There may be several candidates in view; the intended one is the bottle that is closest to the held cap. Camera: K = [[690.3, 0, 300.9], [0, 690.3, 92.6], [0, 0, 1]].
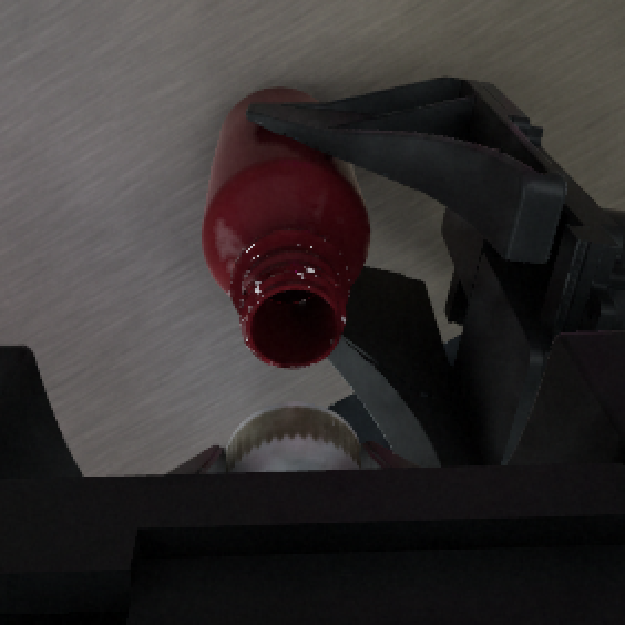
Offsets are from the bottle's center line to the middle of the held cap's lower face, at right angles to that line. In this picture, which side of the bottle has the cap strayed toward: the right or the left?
It has strayed toward the left.
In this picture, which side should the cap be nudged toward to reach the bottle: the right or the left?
It should be nudged toward the right.
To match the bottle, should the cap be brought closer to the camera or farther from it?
Closer
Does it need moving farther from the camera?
No.
